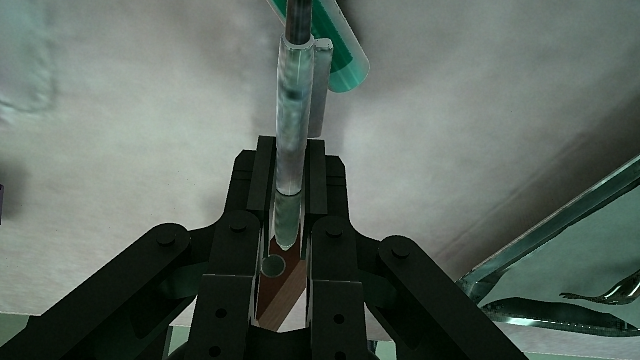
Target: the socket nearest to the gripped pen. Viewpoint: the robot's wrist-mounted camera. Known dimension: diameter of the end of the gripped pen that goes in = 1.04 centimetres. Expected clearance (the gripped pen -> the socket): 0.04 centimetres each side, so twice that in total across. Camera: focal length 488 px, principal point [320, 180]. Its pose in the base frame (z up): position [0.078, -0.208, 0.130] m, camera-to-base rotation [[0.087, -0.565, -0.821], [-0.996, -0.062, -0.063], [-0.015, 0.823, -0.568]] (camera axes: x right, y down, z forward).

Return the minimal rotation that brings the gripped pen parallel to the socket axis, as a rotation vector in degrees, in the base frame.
[0, 0, 5]

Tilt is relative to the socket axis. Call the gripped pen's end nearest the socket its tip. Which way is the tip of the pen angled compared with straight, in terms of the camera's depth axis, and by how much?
Away from the camera, 1.5°

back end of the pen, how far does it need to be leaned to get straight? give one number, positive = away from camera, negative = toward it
+1.5°

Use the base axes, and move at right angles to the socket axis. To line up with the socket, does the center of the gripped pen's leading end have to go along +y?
yes

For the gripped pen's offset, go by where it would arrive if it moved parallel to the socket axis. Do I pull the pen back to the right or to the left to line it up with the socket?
left

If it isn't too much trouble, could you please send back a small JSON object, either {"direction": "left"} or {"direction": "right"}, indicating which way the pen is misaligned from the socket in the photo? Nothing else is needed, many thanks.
{"direction": "right"}

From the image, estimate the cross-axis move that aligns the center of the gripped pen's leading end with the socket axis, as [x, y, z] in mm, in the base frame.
[-0.7, 7.3, 0.4]

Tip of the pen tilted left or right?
Left

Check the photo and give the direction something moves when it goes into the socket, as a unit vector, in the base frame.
[-1.00, -0.09, 0.00]
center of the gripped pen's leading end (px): [285, 247]
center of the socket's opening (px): [272, 265]
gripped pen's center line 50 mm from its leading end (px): [288, 188]
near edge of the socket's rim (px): [274, 276]
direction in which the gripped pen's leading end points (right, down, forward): [-0.08, 0.56, 0.83]
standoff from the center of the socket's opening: 19.1 mm
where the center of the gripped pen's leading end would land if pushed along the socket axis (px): [287, 265]
